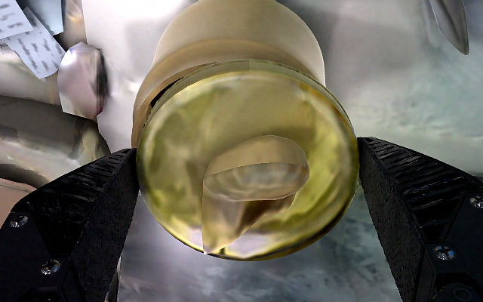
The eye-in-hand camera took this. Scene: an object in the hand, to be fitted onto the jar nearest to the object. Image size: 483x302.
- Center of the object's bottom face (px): (247, 163)
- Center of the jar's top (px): (229, 154)
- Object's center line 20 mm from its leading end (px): (247, 191)
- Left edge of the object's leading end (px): (139, 153)
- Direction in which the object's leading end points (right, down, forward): [0.01, -0.49, 0.87]
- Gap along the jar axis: 4.5 mm
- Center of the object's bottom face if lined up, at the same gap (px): (228, 161)
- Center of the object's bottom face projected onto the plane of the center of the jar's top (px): (248, 156)
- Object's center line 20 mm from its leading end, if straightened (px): (245, 195)
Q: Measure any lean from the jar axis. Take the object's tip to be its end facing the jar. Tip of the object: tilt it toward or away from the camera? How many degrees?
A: Toward, 4.5°
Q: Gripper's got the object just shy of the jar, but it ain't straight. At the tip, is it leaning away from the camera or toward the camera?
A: Away
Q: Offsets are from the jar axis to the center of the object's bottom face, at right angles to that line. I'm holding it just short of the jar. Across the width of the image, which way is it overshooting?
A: To the right.
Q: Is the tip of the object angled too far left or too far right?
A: Too far left
